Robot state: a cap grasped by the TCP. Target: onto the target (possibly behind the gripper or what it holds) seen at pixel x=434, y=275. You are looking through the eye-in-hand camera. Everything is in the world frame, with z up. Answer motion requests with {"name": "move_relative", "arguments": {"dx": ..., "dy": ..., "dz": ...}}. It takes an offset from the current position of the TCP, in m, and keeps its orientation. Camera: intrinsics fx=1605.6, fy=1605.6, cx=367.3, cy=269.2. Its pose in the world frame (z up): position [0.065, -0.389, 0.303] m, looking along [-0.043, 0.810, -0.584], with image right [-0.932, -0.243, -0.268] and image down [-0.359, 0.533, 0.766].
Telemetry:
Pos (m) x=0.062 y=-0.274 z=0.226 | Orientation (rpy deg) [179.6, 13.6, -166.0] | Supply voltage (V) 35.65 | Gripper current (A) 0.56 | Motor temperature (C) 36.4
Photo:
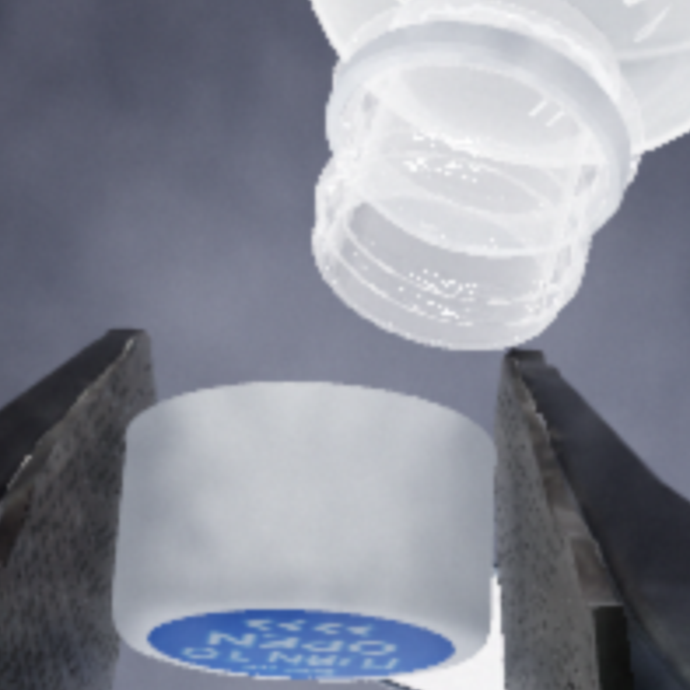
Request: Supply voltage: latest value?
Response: 35.65 V
